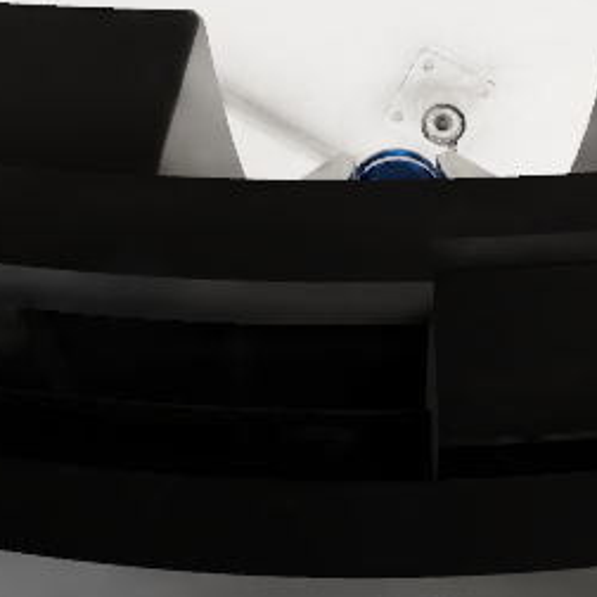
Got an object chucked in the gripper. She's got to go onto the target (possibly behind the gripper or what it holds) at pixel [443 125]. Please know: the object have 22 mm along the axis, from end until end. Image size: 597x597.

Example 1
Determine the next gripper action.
Tilt the object's tail end 12° to the far side, pivoting on its leading end. Shift the object 8.9 mm right. Then push it straight on.
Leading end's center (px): [396, 192]
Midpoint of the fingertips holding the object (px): [391, 174]
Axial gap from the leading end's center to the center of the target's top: 36.8 mm
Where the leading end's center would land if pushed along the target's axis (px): [395, 128]
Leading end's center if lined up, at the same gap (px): [454, 189]
